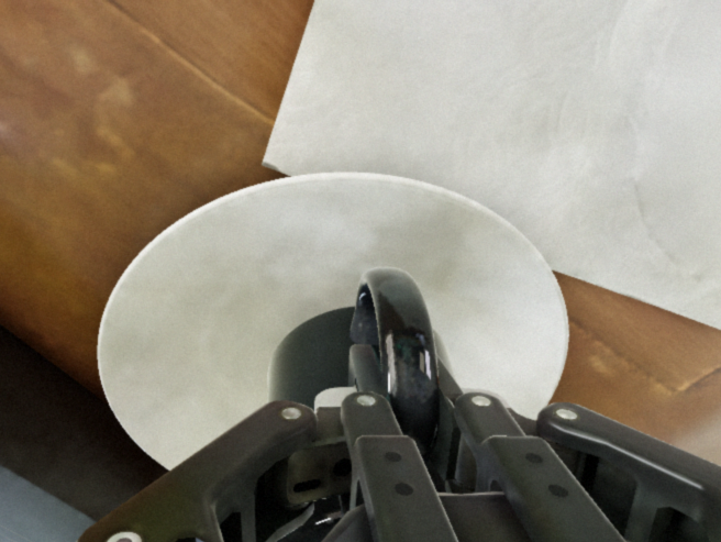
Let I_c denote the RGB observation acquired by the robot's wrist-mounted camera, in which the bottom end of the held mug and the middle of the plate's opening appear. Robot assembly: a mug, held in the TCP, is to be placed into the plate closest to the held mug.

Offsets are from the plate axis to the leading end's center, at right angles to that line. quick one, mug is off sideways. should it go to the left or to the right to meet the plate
to the left

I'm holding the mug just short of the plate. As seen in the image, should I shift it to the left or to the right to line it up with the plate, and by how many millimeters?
To the left, 12.9 mm

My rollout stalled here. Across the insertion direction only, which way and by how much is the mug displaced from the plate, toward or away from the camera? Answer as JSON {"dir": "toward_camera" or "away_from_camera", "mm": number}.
{"dir": "toward_camera", "mm": 14.5}

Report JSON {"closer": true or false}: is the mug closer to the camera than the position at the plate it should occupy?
{"closer": true}

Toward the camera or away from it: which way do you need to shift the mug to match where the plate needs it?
Away
